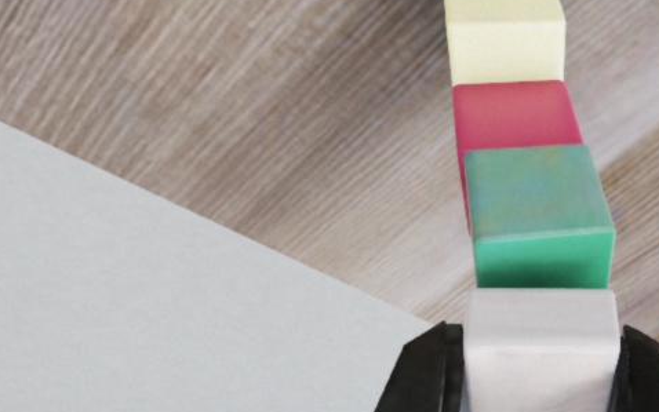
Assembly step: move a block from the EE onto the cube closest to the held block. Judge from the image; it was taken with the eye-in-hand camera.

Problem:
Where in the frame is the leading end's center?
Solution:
(539, 330)
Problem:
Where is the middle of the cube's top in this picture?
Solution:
(545, 283)
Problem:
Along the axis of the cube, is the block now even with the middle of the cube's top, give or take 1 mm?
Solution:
no
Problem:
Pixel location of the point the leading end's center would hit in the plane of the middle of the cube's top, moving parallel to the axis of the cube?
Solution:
(534, 302)
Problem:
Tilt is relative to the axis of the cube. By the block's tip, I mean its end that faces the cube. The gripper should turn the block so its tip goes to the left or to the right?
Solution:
So the tip goes to the left.
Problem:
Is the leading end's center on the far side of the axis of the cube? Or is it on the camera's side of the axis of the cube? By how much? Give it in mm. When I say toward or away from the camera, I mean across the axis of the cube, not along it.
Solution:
6.0 mm to the far side
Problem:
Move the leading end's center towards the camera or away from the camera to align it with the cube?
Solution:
towards
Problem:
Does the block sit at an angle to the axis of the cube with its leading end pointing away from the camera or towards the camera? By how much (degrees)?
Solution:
0.5° away
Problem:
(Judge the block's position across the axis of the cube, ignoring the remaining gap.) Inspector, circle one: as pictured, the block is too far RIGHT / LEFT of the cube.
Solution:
Left
